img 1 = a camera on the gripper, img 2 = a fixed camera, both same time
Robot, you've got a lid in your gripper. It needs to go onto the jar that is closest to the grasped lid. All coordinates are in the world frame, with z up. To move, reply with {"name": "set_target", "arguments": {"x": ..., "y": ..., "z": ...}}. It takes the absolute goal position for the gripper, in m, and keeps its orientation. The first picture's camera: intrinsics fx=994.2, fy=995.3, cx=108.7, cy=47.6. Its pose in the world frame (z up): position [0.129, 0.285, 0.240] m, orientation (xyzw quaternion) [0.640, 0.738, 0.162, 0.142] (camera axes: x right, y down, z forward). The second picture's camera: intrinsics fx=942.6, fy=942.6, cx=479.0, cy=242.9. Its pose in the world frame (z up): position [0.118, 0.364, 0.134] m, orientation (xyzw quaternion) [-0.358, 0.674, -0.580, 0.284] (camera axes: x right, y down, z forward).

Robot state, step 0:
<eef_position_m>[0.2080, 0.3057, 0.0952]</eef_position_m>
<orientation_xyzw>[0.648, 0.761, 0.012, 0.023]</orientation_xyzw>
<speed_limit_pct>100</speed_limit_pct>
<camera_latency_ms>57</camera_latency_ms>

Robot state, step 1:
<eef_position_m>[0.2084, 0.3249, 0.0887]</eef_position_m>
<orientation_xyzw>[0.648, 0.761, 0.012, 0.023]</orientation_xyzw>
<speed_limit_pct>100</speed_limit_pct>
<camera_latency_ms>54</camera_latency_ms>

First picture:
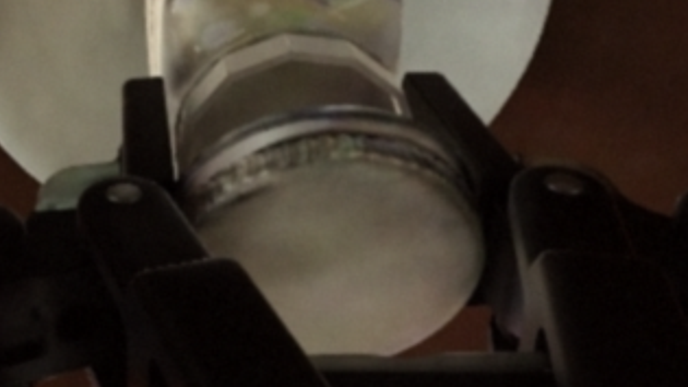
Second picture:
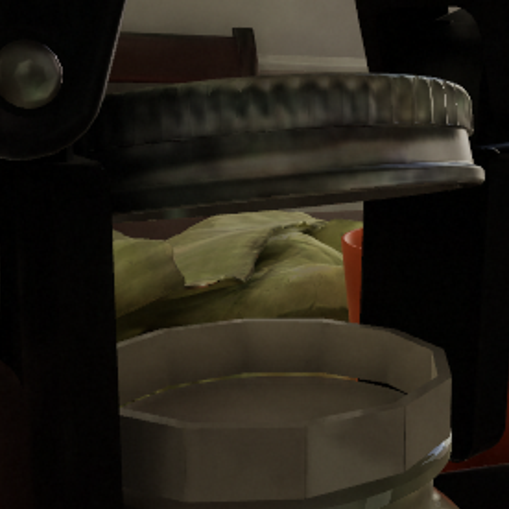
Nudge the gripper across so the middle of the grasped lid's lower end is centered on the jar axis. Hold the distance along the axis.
{"name": "set_target", "arguments": {"x": 0.2080, "y": 0.3251, "z": 0.0887}}
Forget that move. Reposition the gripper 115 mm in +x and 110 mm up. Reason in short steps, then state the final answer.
Now at [0.2084, 0.3249, 0.0887]
Move by [0.1150, 0.0000, 0.1100]
x: 0.2084 + 0.1150 = 0.3234
y: 0.3249 + 0.0000 = 0.3249
z: 0.0887 + 0.1100 = 0.1987
Final answer: {"name": "set_target", "arguments": {"x": 0.3234, "y": 0.3249, "z": 0.1987}}
